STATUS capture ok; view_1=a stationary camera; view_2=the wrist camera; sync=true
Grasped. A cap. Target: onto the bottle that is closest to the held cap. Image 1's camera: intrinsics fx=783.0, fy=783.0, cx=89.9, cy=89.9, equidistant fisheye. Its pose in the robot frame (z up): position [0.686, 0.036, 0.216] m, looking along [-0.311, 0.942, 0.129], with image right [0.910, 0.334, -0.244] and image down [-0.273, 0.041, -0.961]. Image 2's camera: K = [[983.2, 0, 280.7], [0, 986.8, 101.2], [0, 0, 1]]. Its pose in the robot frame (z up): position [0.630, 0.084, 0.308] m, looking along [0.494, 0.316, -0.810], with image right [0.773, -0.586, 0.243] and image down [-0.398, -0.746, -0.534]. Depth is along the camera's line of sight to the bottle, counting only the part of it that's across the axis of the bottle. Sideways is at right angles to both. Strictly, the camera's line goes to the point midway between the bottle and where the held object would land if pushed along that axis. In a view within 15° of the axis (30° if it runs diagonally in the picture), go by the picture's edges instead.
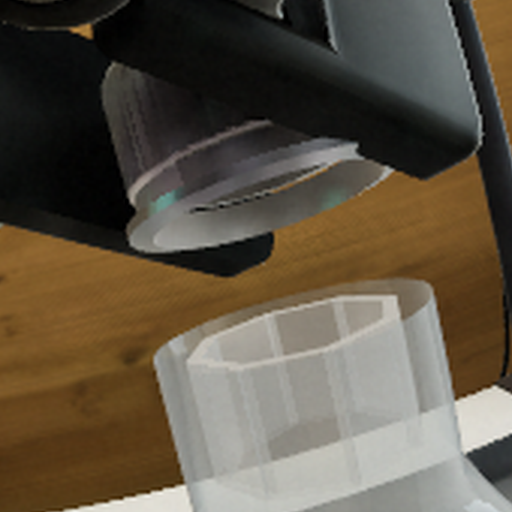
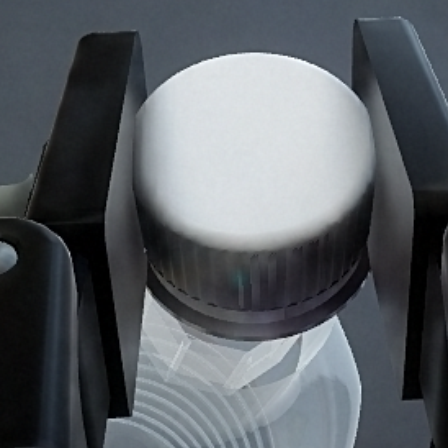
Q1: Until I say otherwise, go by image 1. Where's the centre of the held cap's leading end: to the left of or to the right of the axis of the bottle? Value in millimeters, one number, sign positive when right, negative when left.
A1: 0
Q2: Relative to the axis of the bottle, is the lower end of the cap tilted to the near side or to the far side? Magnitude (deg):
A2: 16.2 degrees to the near side
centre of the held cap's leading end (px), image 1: (271, 208)
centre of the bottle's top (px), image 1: (294, 329)
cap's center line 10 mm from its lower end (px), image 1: (240, 113)
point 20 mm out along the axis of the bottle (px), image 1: (244, 126)
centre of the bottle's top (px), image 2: (231, 277)
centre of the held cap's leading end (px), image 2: (255, 232)
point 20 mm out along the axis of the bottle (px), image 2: (269, 202)
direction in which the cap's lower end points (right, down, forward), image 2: [0.00, 0.67, 0.74]
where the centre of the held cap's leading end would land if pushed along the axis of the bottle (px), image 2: (233, 274)
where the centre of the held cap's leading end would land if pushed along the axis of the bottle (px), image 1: (299, 327)
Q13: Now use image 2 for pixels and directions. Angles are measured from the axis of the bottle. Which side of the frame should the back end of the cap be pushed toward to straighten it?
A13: Right
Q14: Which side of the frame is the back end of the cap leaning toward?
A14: Left
